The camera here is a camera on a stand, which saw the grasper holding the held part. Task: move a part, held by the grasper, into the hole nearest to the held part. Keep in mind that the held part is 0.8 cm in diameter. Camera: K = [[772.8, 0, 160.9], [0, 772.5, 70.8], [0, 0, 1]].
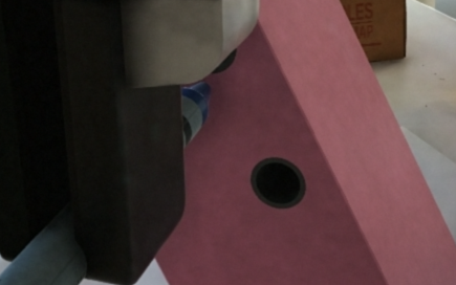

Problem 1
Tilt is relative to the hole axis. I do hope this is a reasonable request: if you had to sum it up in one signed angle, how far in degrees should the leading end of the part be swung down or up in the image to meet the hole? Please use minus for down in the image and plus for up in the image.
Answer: -3°
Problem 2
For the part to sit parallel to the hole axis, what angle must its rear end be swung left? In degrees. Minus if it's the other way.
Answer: 1
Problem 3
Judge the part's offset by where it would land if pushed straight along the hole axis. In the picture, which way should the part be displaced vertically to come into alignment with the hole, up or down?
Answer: Up
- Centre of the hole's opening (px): (208, 46)
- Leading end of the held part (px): (204, 88)
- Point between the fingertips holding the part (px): (100, 235)
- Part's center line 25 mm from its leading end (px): (155, 145)
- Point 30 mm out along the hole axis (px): (145, 99)
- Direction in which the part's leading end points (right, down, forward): [0.37, -0.36, 0.86]
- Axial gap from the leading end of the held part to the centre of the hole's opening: 3.7 mm
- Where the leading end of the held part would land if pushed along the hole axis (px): (211, 81)
